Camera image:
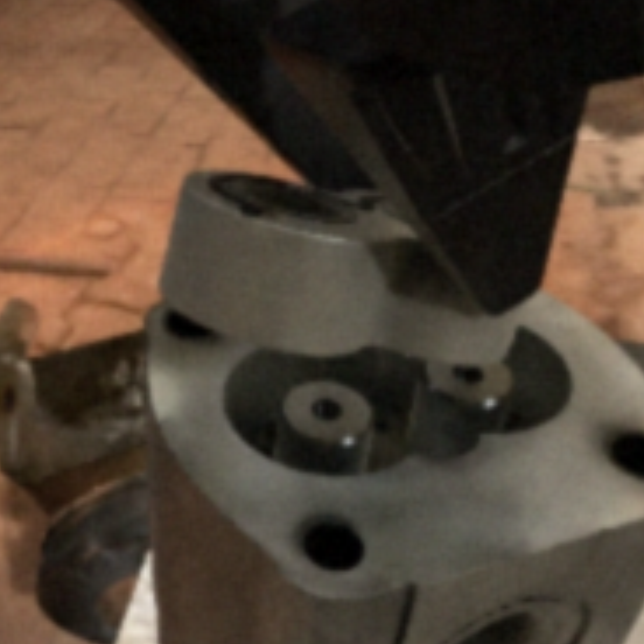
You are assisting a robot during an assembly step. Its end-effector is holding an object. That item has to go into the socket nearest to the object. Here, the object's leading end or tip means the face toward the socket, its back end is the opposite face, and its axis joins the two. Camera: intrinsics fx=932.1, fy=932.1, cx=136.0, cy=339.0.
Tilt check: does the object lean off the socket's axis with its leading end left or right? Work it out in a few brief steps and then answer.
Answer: Leading end at (334, 317)
20 mm back along its center line: (365, 221)
If it were straight, that would be at (346, 231)
The difference has a component of 15.9 px right
At about 5.41 px/mm, that's 15.9 / 5.41 = 2.9 mm
Its back end leans asin(2.9 / 20) = 8° that way, so its leading end points left
=> left

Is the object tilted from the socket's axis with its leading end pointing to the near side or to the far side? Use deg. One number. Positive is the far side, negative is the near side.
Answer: -19
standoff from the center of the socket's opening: 16.2 mm
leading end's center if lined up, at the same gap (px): (409, 321)
